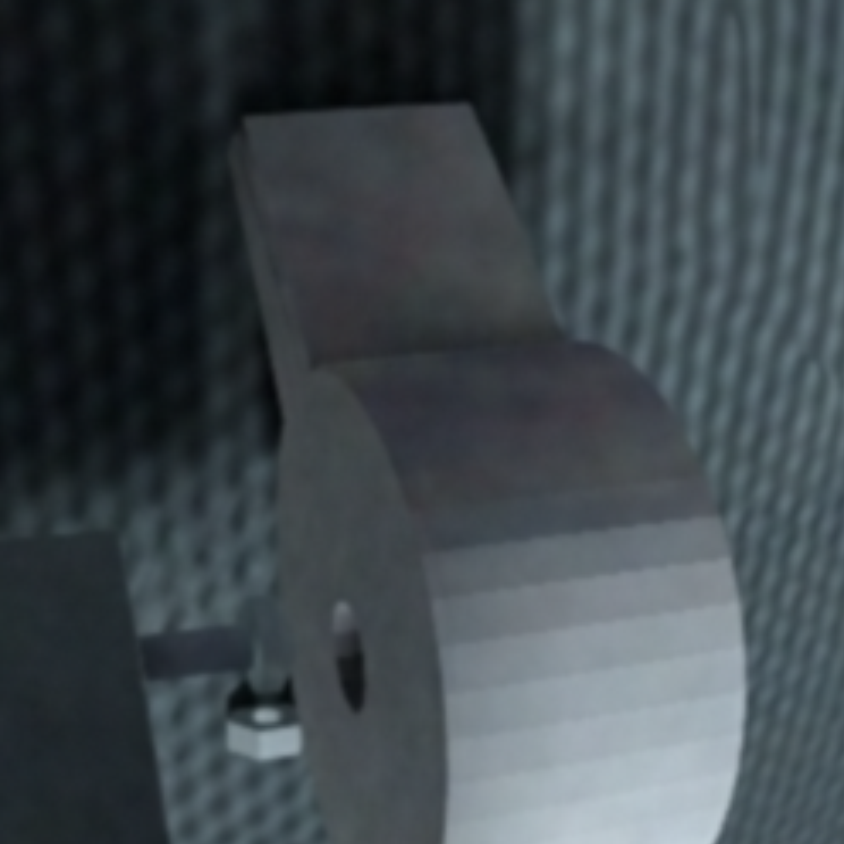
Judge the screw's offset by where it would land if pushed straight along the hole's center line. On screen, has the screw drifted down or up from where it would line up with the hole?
Up
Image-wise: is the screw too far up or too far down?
Too far up
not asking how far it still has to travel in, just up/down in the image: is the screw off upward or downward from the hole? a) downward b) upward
b
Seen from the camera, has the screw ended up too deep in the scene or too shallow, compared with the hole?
Too shallow
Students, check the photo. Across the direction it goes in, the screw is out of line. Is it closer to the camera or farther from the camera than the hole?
Closer
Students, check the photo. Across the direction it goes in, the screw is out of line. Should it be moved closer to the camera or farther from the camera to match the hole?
Farther
